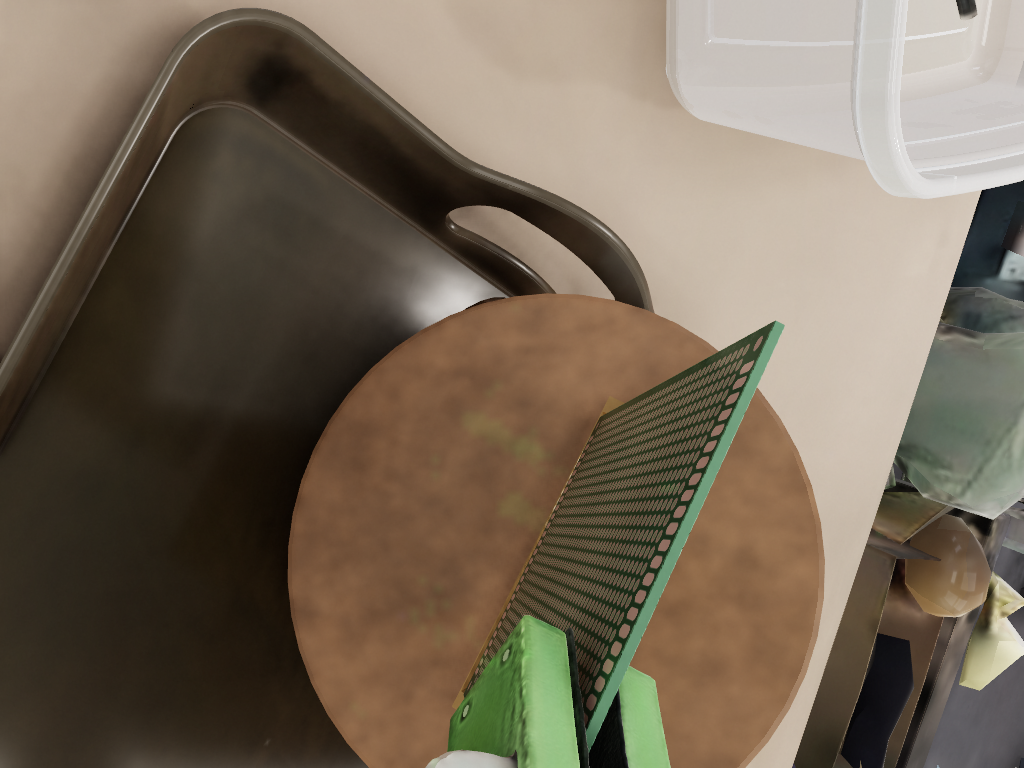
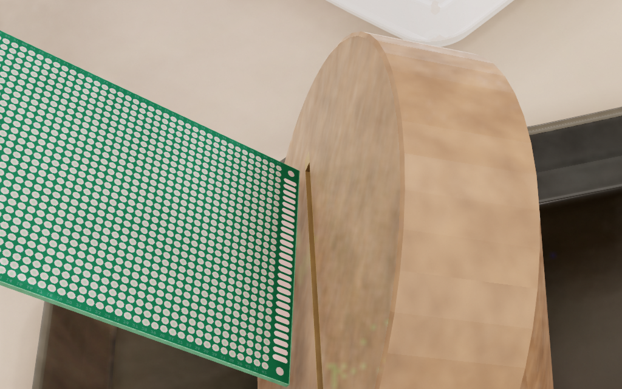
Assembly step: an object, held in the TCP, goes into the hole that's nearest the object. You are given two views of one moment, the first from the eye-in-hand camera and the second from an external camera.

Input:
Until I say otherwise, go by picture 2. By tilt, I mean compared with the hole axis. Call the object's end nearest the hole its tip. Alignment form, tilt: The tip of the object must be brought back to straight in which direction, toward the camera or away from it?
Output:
The tip must be brought back 11° toward the camera.

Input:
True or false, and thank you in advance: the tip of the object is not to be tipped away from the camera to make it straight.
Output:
True

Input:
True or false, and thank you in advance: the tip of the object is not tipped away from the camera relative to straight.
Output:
False

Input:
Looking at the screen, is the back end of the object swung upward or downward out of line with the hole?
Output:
upward

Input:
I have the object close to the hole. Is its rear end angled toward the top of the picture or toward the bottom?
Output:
Top

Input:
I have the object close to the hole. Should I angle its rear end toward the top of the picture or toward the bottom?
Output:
Bottom
